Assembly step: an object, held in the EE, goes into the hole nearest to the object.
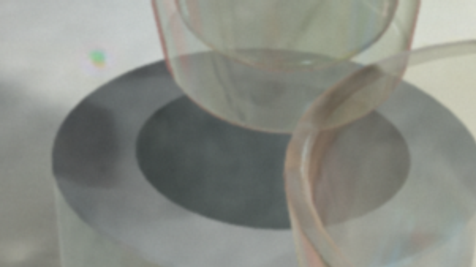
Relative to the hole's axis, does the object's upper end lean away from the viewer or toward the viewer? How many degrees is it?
toward, 13°

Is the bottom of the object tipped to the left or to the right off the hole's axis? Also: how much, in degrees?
right, 2°

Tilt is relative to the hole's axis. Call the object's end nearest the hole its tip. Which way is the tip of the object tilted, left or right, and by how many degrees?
Right, 2 degrees

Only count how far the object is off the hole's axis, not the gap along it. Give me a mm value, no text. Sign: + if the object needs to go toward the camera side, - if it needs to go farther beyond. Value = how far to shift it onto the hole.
2.0

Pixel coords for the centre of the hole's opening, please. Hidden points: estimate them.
[275, 149]

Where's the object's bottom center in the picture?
[287, 53]

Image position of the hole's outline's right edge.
[410, 157]

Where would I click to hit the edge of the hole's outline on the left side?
[135, 141]

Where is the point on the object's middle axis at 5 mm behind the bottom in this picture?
[287, 28]

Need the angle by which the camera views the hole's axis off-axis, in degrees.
57°

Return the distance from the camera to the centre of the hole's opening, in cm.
21.1 cm

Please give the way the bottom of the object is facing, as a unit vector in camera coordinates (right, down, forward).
[-0.11, 0.62, 0.78]

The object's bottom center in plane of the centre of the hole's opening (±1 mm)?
no

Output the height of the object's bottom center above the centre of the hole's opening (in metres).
0.0170 m

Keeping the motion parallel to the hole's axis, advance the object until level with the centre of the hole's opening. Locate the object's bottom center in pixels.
[284, 143]
